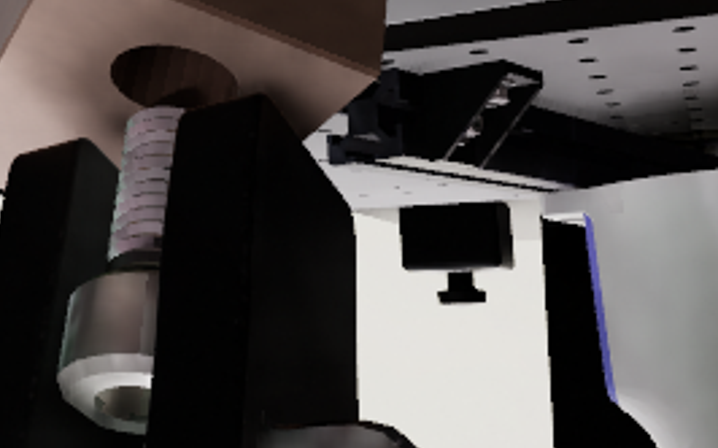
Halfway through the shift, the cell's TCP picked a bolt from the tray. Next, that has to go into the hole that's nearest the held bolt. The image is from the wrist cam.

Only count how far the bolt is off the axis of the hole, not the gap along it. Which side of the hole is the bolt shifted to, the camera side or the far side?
The far side, 7 mm.
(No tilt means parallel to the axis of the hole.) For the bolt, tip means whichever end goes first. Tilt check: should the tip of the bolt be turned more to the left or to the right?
right
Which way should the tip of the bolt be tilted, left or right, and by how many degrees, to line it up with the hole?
Right, 4 degrees
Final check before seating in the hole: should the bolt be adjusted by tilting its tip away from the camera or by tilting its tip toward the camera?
It should be adjusted by tilting its tip 7° toward the camera.
